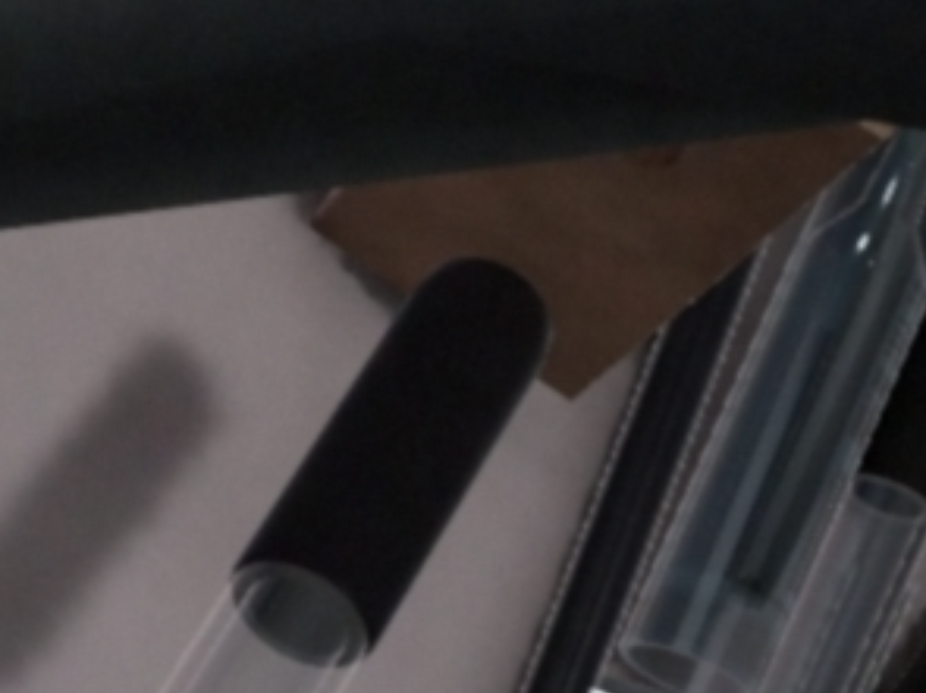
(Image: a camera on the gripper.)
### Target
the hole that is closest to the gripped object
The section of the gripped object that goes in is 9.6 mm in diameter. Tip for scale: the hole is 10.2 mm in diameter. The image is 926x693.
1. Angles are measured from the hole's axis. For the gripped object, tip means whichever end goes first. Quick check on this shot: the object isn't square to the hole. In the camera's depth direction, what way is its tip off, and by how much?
Away from the camera, 16.5°

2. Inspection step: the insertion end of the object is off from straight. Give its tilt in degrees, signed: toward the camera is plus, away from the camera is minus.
-16.5°

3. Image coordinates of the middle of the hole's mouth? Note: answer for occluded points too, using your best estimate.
(613, 116)

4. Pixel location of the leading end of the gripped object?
(492, 304)

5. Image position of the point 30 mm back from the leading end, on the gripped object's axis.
(289, 631)

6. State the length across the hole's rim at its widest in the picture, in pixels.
160 px

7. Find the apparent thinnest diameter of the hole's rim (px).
78 px

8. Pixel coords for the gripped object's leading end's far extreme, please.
(467, 345)

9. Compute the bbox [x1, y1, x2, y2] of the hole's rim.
[542, 63, 685, 167]

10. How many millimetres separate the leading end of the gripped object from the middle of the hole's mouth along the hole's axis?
15.9 mm

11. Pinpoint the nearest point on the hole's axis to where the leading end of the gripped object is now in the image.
(495, 309)

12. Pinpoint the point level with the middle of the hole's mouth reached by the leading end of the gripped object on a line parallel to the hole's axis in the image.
(610, 110)

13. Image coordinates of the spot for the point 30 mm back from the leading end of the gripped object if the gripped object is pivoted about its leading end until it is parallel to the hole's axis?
(257, 688)

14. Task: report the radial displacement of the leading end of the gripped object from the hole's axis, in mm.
0.6 mm

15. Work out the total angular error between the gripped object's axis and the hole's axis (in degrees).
16.5°
